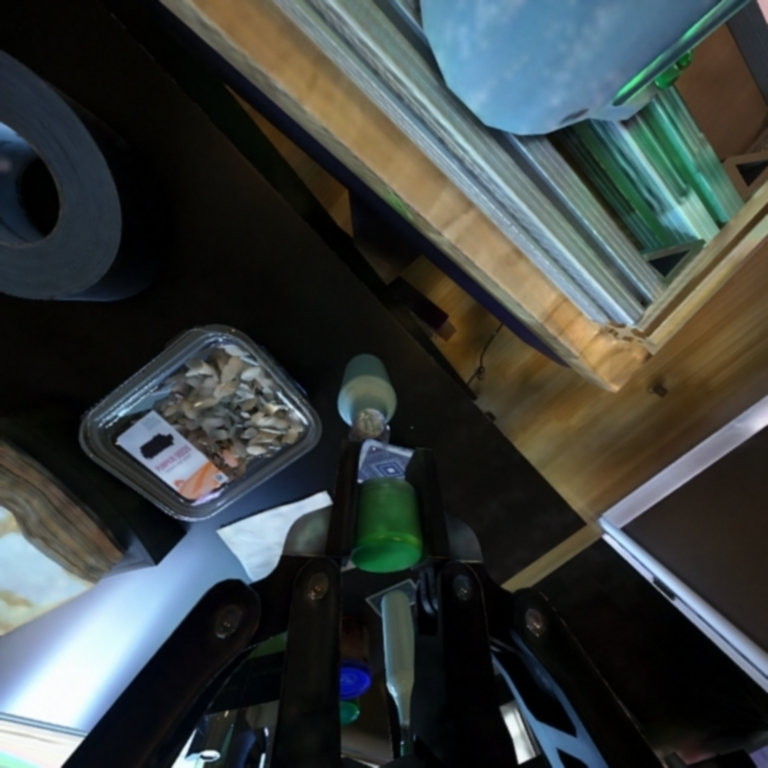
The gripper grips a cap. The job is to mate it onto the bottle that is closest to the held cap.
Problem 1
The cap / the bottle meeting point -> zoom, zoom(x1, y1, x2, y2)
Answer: zoom(260, 370, 480, 590)
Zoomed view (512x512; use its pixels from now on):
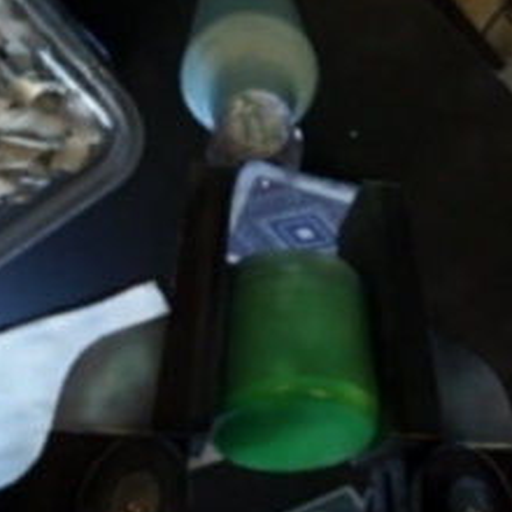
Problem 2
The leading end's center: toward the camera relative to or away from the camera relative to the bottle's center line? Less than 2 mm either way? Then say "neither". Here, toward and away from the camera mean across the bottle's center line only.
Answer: toward
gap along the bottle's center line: 36.6 mm
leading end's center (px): (287, 294)
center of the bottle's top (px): (257, 190)
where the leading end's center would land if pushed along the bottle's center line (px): (272, 173)
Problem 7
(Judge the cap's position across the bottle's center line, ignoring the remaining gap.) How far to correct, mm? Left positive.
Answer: 3.8 mm
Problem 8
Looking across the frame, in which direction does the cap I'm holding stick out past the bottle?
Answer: To the right.
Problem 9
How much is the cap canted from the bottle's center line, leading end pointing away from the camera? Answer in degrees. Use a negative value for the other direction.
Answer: -14
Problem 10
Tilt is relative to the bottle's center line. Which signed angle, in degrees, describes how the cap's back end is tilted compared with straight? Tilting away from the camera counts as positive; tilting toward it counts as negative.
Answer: +14°
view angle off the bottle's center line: 34 degrees
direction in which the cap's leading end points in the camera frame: [-0.04, -0.54, 0.84]
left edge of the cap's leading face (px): (210, 299)
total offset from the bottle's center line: 5.5 mm
